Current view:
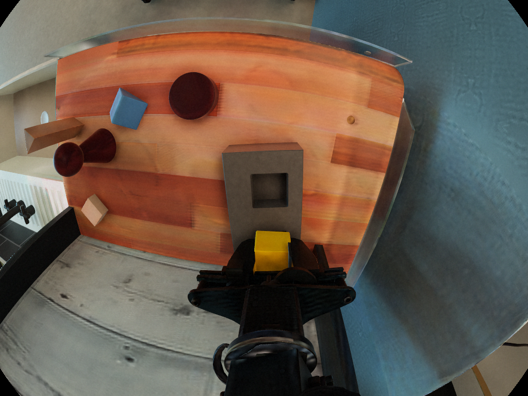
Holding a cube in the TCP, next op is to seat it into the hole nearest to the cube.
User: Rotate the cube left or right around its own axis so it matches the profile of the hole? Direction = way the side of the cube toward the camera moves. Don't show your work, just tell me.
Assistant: Left
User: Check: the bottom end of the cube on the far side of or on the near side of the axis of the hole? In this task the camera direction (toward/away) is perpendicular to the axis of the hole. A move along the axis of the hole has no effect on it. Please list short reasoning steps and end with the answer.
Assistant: Leading end at (271, 244), hole at (271, 244)
Gap along the axis ≈ 5.0 mm
Pushed straight in, it lands at (271, 240)
Its miss has a component of 3.9 px to the near side
Scale that way ≈ 0.9 px/mm
Offset = 3.9 / 0.9 = 4.3 mm
Answer: Near side
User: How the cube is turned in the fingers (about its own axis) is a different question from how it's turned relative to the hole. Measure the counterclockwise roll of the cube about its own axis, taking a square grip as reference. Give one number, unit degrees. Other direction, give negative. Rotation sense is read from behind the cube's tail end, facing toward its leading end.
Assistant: -5
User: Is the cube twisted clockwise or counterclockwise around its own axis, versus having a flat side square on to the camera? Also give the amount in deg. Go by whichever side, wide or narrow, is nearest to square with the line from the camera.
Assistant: Clockwise, 5 deg
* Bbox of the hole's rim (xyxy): [254, 230, 288, 257]
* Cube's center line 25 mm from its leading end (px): (272, 263)
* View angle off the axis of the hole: 37 deg
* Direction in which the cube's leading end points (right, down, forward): [0.02, -0.42, 0.91]
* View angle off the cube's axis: 37 deg
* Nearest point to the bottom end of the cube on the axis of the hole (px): (271, 248)
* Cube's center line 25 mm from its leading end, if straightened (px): (272, 263)
